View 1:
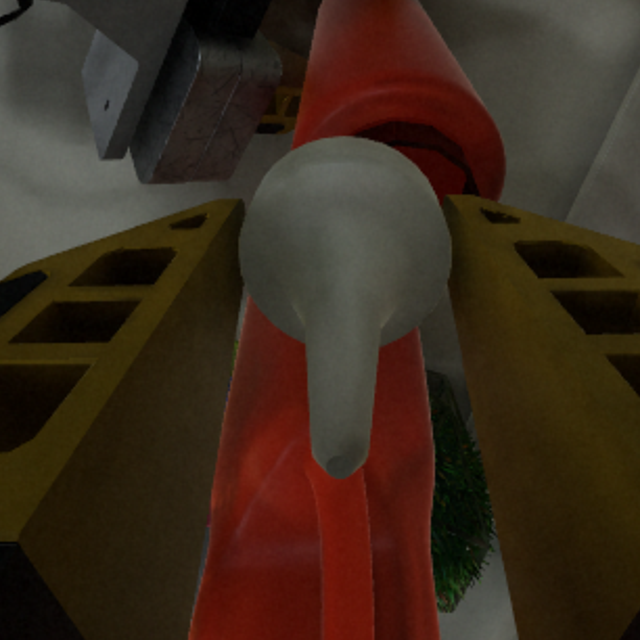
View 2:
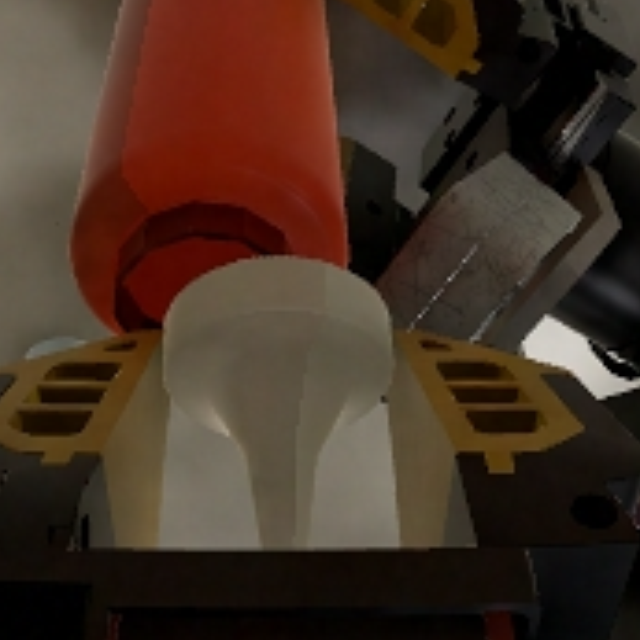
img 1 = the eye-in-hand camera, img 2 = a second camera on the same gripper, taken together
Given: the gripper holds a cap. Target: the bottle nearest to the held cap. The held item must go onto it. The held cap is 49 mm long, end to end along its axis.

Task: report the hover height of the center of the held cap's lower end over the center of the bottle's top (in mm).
5.3 mm

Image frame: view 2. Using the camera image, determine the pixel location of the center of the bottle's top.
(206, 306)

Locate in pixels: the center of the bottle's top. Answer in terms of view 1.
(403, 208)

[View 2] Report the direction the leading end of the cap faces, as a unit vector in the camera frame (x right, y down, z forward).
[-0.05, -0.82, 0.58]

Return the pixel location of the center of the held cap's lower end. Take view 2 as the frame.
(276, 325)

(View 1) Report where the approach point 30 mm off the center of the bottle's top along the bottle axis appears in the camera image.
(426, 330)

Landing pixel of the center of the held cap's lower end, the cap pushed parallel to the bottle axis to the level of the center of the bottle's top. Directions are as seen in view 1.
(345, 209)

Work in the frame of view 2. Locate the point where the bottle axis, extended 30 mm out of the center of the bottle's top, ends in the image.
(199, 427)

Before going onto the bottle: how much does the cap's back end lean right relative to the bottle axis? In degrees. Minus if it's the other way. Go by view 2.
+1

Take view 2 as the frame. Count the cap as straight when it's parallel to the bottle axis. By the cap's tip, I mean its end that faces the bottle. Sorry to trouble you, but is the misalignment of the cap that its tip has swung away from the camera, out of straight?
No

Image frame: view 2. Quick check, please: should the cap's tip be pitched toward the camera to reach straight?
No

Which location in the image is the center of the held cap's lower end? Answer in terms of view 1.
(345, 225)

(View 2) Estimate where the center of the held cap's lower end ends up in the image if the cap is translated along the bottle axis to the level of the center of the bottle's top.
(276, 306)

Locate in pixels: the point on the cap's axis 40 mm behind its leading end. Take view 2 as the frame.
(284, 526)

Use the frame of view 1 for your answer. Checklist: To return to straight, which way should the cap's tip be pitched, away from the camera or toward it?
The tip should be pitched 11° toward the camera.

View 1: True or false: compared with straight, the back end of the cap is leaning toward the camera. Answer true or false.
true
